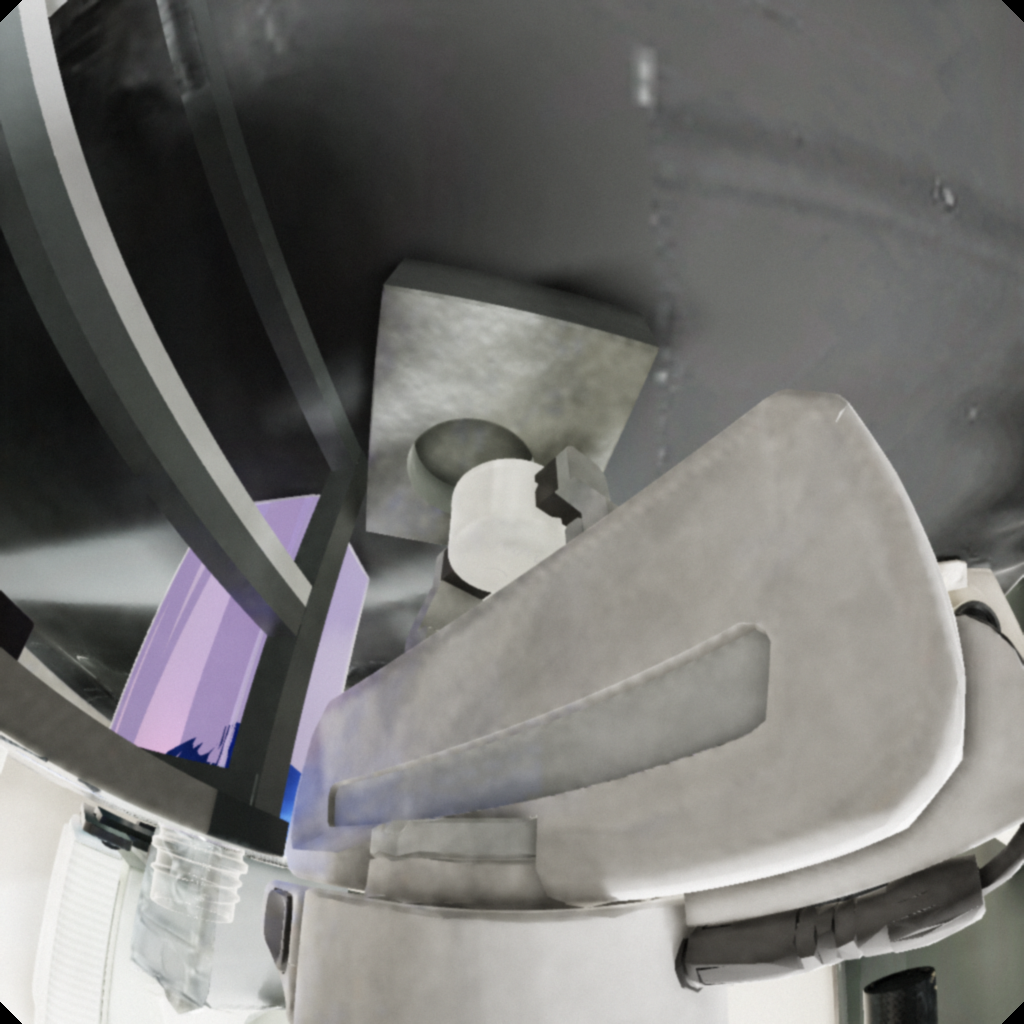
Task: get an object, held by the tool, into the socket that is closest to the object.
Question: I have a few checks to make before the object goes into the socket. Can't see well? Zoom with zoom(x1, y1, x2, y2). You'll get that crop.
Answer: zoom(280, 370, 590, 680)
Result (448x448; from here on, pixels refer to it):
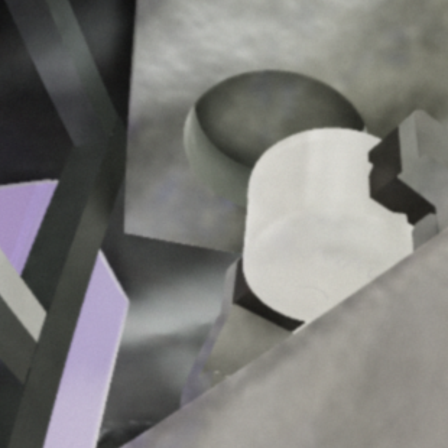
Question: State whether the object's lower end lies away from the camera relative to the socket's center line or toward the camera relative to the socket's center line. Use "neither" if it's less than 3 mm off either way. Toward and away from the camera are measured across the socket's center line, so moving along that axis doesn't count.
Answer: away
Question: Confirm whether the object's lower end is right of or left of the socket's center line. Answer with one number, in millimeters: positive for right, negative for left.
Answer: 15
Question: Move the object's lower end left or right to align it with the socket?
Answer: left
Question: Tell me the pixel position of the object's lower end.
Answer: (333, 193)
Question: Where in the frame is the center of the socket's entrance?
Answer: (275, 147)
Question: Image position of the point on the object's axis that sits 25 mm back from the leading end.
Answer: (331, 273)
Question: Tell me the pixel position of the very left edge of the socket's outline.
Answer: (183, 141)
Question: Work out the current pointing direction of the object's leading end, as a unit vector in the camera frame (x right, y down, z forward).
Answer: [0.01, -0.70, 0.71]
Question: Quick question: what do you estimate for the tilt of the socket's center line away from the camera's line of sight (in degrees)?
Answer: 40 deg
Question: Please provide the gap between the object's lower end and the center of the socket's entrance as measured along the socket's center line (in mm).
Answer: 7 mm
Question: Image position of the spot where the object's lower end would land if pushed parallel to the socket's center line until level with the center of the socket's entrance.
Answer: (333, 174)
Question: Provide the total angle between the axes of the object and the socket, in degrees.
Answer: 0 deg
